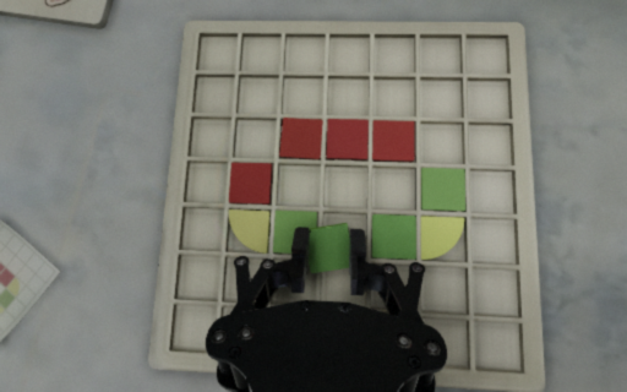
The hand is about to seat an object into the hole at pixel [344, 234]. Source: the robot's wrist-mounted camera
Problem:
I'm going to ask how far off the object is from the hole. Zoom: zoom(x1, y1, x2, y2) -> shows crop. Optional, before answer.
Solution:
zoom(280, 180, 410, 310)
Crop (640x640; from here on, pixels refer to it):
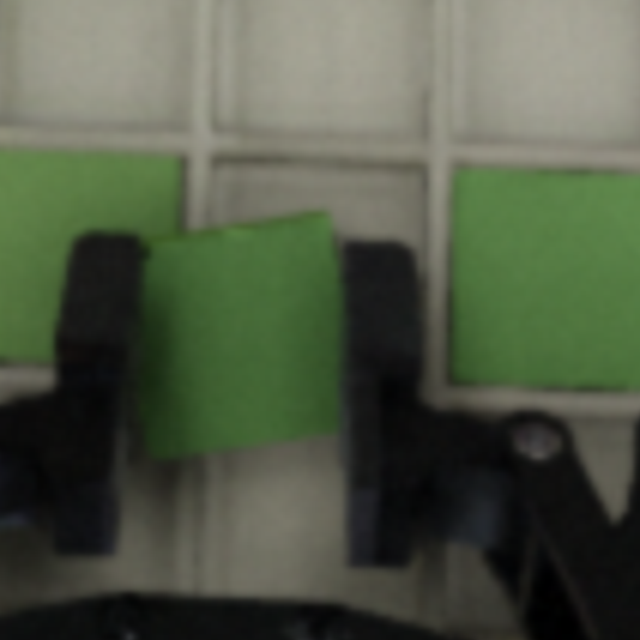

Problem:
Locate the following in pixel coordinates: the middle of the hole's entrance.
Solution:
(316, 269)

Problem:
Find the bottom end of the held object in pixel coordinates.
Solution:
(239, 331)

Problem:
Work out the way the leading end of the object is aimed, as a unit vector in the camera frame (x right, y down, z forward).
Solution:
[0.07, -0.17, 0.98]

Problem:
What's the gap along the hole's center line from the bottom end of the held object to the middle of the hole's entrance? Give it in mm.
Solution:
Unclear from nearly end-on: roughly 0 to 9 mm. A side view would settle it.

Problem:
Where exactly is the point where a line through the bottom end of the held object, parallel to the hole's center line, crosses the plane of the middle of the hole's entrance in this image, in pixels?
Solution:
(239, 330)

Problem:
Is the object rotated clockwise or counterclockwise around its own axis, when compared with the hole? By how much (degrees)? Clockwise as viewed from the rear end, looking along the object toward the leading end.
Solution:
12 degrees counterclockwise

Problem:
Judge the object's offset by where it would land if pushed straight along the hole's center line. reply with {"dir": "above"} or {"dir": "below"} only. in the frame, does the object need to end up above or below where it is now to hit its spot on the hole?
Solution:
{"dir": "above"}

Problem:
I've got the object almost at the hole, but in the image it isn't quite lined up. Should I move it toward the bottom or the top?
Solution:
top

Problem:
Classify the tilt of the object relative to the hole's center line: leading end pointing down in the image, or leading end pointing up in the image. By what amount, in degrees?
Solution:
Can't tell exactly from this view: probably between 28 degrees up and 18 degrees down. I'd look again from closer, or from another side.

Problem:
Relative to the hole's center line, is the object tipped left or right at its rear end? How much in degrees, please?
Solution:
Unclear from this view: probably between 35 degrees left and 11 degrees right. I'd look again from closer, or from another side.

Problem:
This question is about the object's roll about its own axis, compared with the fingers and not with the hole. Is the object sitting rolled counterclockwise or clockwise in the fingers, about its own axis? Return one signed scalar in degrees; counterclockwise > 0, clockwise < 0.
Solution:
11
